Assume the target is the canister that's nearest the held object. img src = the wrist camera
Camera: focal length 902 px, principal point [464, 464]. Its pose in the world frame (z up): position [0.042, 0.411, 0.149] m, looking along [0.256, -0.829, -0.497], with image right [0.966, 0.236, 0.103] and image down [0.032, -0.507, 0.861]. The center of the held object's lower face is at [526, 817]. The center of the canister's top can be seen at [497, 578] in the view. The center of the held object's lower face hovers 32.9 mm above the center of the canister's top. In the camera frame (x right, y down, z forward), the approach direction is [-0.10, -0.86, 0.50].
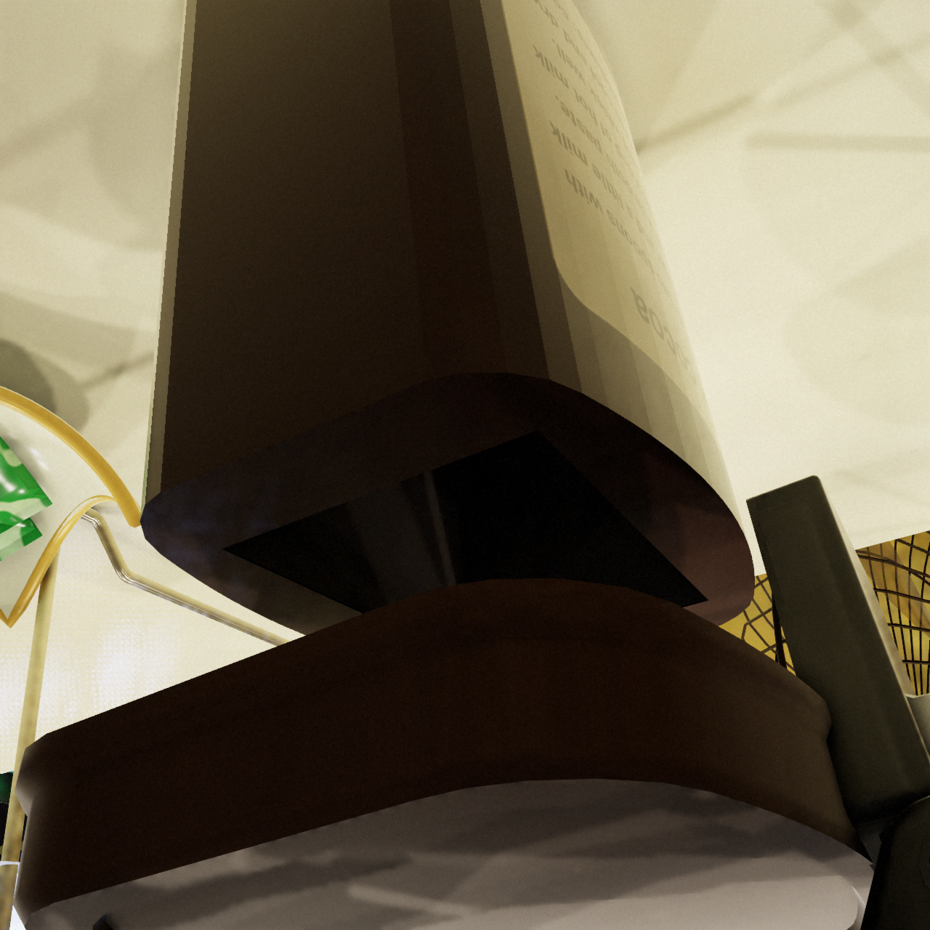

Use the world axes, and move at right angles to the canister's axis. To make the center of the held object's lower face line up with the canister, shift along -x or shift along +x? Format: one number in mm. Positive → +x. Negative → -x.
3.7
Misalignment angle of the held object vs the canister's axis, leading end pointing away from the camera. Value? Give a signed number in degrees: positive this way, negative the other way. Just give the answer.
8
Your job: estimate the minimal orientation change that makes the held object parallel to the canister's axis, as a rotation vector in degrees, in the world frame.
[8, 3, 0]
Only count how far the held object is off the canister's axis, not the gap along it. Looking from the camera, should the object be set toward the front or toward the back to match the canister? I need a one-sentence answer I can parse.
It should be set toward the back.
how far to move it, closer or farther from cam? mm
farther, 10.9 mm
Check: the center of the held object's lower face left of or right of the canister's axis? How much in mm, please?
0.3 mm left
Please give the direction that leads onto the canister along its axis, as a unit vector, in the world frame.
[0.00, 0.00, -1.00]
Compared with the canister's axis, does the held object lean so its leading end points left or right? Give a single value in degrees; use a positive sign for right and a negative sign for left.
0
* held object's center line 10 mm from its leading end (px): [539, 917]
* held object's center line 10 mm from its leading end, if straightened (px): [539, 919]
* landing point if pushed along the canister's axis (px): [491, 545]
